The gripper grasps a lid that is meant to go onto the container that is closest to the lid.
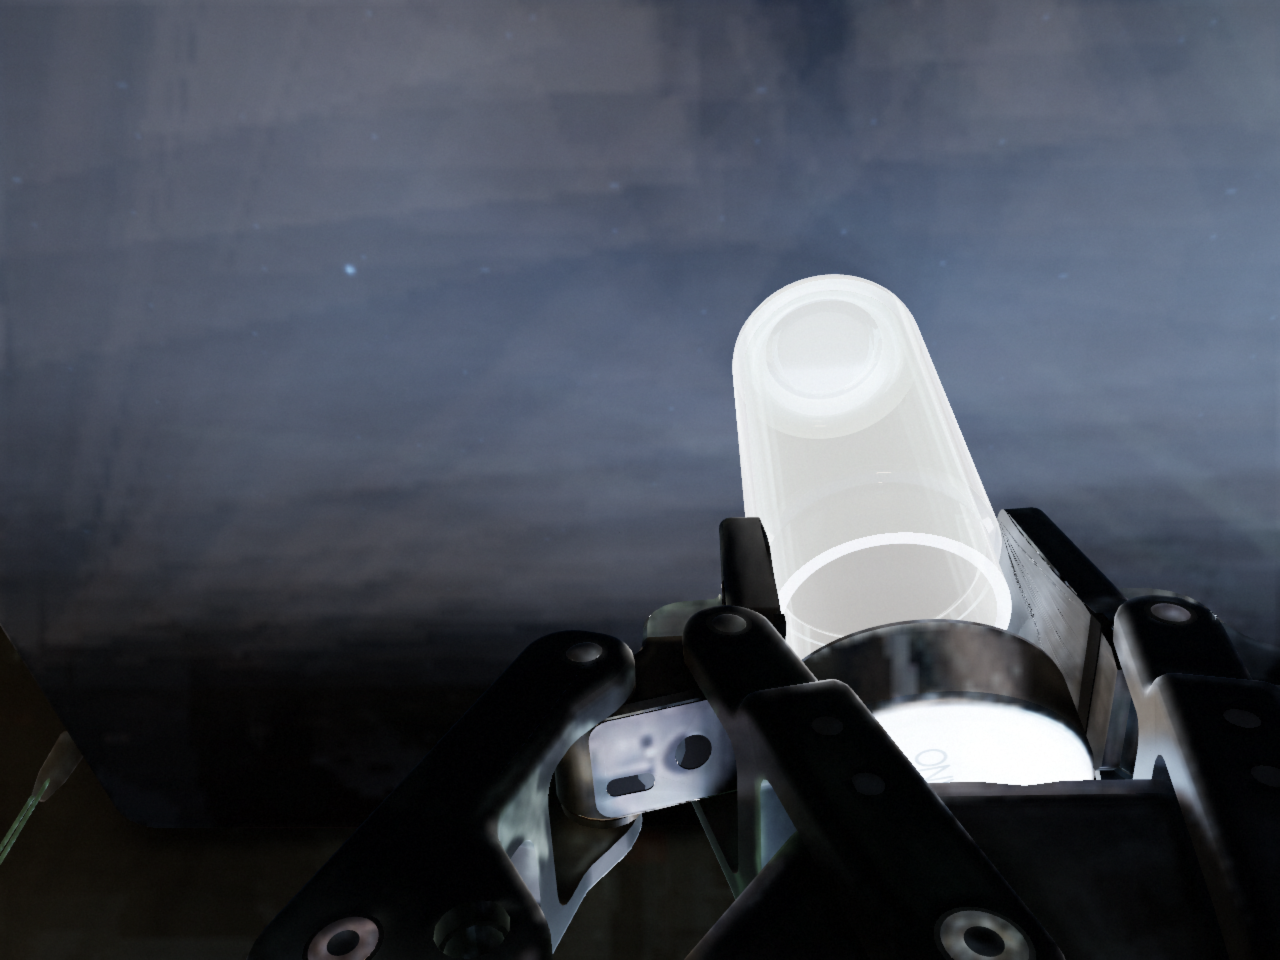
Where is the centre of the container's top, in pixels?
(888, 623)
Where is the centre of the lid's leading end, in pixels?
(911, 715)
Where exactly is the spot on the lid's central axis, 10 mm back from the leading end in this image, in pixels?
(924, 774)
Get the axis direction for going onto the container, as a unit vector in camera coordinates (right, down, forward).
[0.04, -0.60, 0.80]
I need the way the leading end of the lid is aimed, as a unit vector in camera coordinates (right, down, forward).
[0.02, -0.65, 0.76]
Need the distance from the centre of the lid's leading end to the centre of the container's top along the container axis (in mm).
16.5 mm
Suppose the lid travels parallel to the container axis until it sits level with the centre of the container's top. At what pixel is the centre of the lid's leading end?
(892, 633)
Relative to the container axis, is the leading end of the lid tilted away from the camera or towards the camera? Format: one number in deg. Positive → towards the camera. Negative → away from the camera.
+4
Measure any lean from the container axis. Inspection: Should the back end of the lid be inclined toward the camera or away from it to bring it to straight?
The back end should be inclined 4° toward the camera.
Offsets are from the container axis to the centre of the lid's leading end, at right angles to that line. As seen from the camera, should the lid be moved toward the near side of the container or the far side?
near
